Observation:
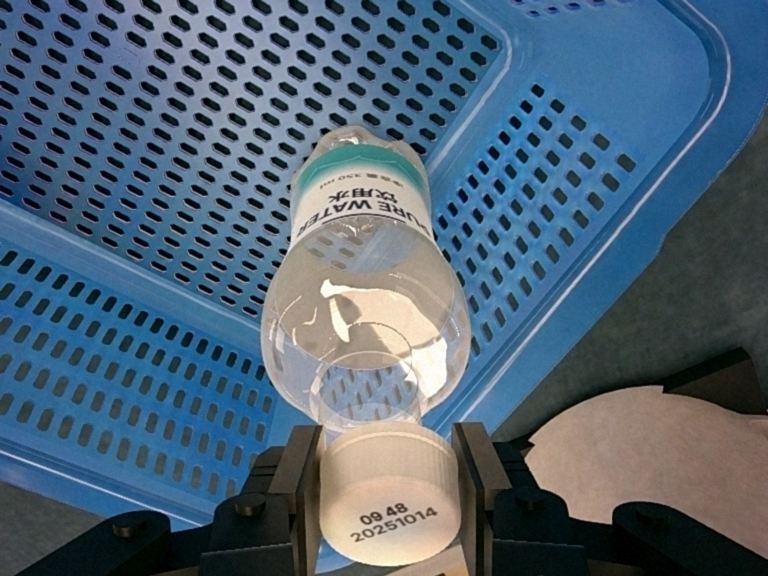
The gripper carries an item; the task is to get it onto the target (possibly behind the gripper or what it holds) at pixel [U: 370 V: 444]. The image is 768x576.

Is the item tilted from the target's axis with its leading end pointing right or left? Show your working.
Leading end at (388, 469)
10 mm back along its center line: (390, 507)
If it were straight, that would be at (391, 504)
The difference has a component of 1.4 px left
At about 4.79 px/mm, that's 1.4 / 4.79 = 0.3 mm
Its tail end leans asin(0.3 / 10) = 2° that way, so its leading end points right
Answer: Right

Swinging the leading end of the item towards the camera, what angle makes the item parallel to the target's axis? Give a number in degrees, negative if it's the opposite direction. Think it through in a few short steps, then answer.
If it were straight, the item would be seen about 46° from end-on
It's seen about 50° from end-on
Its tail end leans 50 - 46 = 4° farther from the camera, so its leading end points closer to the camera
Answer: -4
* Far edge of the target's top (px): (373, 483)
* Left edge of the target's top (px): (316, 448)
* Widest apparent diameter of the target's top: 107 px
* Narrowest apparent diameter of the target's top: 80 px
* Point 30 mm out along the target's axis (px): (375, 555)
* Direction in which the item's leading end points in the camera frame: [-0.02, -0.57, 0.82]
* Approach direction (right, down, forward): [-0.05, -0.50, 0.86]
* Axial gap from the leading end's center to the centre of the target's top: 7.8 mm
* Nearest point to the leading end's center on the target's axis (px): (371, 470)
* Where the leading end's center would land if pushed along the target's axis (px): (386, 443)
